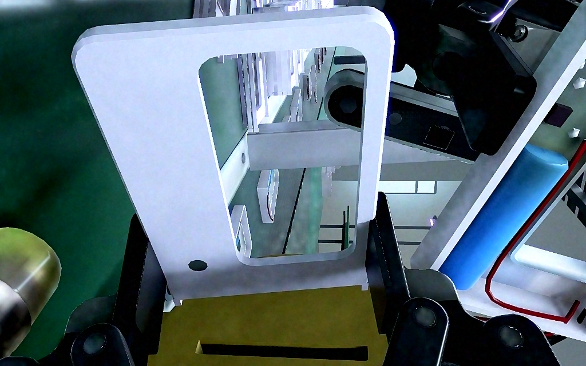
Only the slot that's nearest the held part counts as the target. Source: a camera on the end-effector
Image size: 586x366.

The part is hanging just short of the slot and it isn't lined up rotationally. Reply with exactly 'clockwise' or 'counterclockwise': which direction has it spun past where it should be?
counterclockwise
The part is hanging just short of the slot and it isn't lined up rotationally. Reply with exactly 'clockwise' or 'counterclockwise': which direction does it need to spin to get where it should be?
clockwise
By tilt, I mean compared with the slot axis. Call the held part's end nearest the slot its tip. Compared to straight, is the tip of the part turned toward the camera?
No
